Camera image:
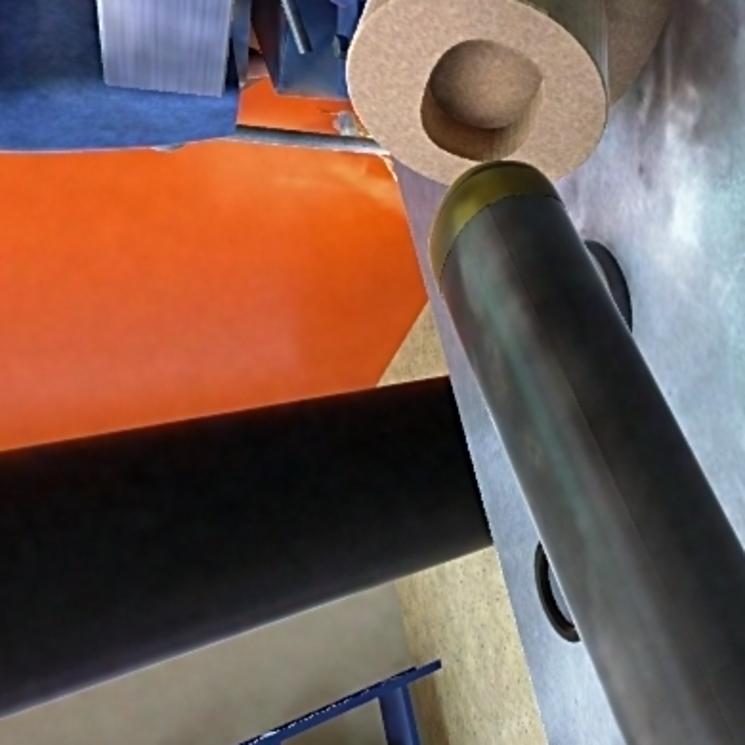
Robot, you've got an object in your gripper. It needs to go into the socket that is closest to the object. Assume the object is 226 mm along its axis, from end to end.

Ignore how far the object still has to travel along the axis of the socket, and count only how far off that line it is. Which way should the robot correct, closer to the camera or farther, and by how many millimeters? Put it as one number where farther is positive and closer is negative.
-1.5 mm
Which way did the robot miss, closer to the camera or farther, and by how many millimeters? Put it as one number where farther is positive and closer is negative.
+1.5 mm
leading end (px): [483, 211]
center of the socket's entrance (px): [482, 106]
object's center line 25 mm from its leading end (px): [532, 315]
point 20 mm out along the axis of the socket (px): [472, 172]
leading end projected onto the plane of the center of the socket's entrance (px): [496, 114]
